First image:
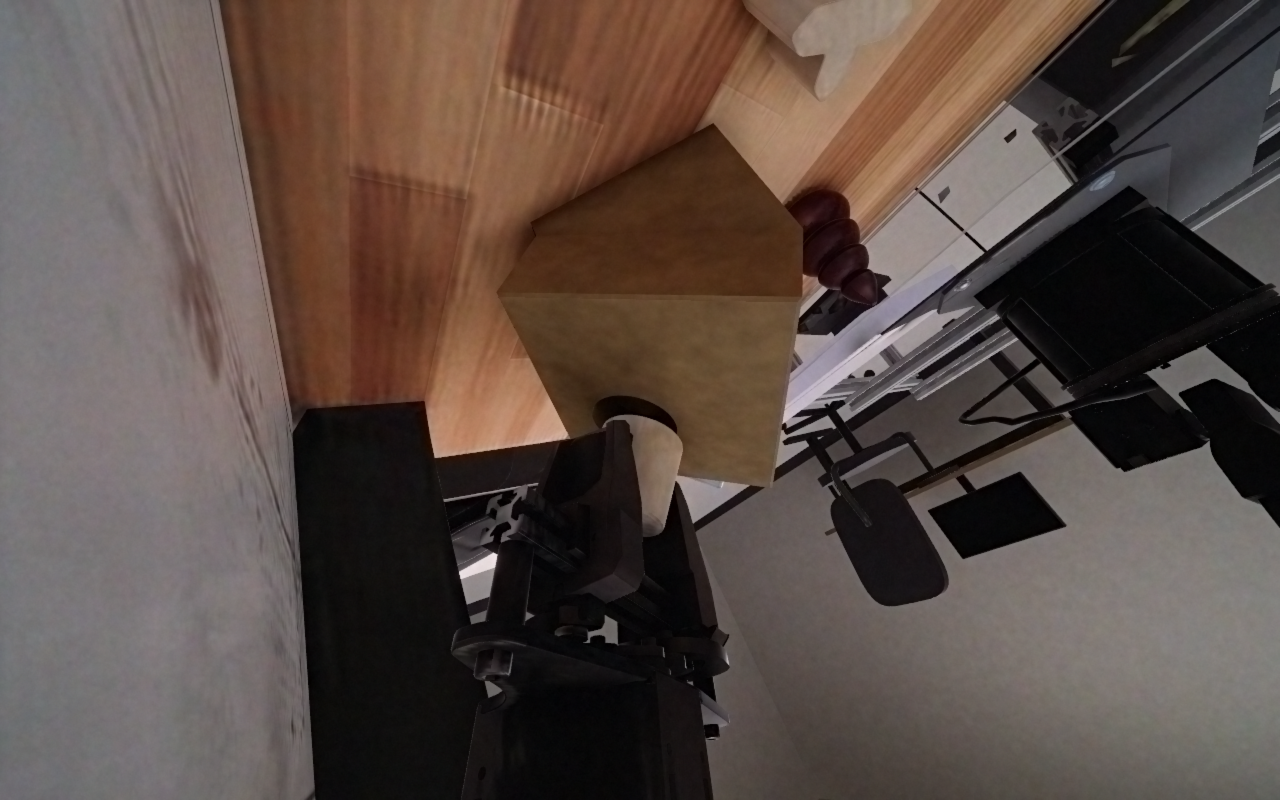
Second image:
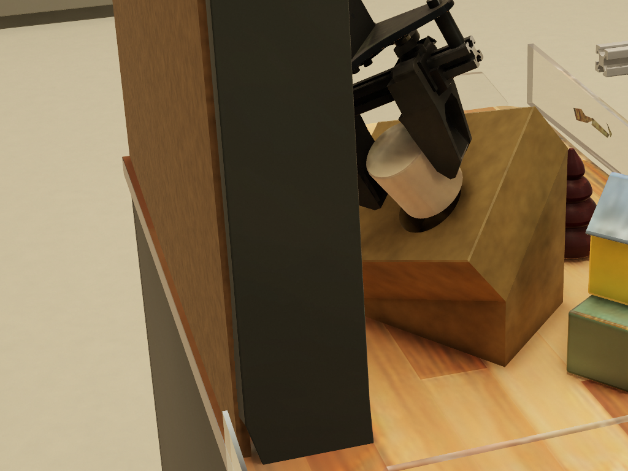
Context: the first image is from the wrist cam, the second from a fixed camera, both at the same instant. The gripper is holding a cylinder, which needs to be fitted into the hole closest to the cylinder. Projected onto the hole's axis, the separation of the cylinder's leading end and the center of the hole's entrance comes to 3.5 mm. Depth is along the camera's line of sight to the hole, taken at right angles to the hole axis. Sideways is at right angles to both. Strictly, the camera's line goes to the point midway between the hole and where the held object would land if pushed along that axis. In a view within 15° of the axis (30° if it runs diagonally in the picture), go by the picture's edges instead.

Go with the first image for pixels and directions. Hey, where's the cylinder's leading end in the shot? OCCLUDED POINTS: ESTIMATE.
x=642, y=438
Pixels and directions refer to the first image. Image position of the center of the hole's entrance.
x=634, y=423
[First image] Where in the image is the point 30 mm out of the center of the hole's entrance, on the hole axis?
x=610, y=501
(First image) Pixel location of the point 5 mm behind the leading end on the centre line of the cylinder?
x=638, y=450
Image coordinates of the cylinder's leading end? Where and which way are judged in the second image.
x=433, y=190
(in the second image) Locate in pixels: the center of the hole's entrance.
x=429, y=202
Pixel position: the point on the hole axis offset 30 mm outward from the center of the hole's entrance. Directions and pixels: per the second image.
x=390, y=159
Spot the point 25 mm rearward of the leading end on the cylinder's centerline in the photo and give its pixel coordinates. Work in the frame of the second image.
x=401, y=156
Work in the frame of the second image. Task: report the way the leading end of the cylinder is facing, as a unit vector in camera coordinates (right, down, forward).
[0.58, 0.55, 0.60]
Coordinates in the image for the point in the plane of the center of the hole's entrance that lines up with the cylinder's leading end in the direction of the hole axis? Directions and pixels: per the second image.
x=438, y=195
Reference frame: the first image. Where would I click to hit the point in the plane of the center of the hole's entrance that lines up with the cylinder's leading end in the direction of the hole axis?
x=645, y=429
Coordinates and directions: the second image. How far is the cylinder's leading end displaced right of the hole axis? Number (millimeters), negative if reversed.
4.7
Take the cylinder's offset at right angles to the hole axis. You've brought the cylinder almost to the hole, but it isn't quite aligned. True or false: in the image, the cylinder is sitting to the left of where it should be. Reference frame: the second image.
False
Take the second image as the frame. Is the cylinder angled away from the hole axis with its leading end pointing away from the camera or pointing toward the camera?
Away
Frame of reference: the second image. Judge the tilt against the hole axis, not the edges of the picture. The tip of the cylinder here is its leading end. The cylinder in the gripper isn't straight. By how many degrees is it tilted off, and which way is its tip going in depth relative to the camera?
2°, tip away from the camera
